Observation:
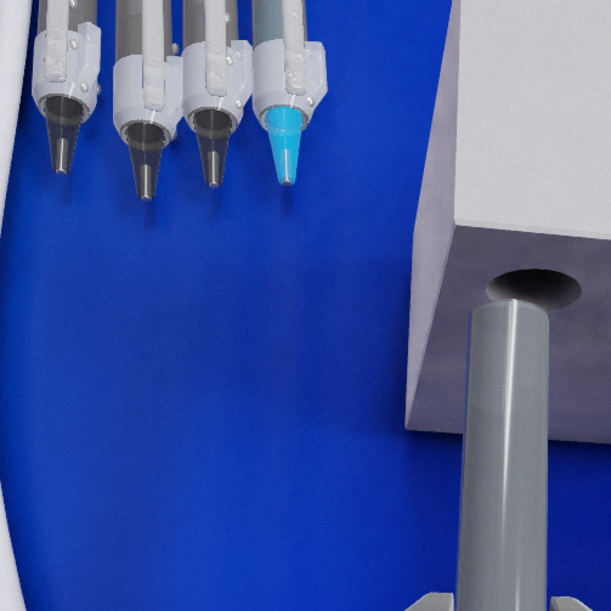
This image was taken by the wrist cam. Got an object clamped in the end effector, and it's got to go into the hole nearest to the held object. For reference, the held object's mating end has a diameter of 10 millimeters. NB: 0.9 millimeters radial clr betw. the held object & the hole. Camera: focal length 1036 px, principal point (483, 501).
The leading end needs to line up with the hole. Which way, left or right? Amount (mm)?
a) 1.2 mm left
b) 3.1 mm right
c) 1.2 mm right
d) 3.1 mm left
b
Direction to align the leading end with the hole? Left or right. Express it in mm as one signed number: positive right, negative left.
3.1
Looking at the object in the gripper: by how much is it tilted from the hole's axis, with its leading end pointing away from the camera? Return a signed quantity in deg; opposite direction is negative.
3
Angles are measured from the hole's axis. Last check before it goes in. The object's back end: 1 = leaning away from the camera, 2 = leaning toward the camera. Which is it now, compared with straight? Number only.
2
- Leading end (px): (508, 318)
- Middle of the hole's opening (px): (533, 291)
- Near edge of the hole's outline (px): (534, 268)
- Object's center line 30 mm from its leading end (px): (502, 554)
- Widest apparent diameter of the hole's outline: 95 px
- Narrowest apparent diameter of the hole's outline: 43 px
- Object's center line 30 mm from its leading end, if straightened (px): (504, 558)
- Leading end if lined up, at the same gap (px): (533, 317)
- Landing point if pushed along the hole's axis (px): (508, 293)
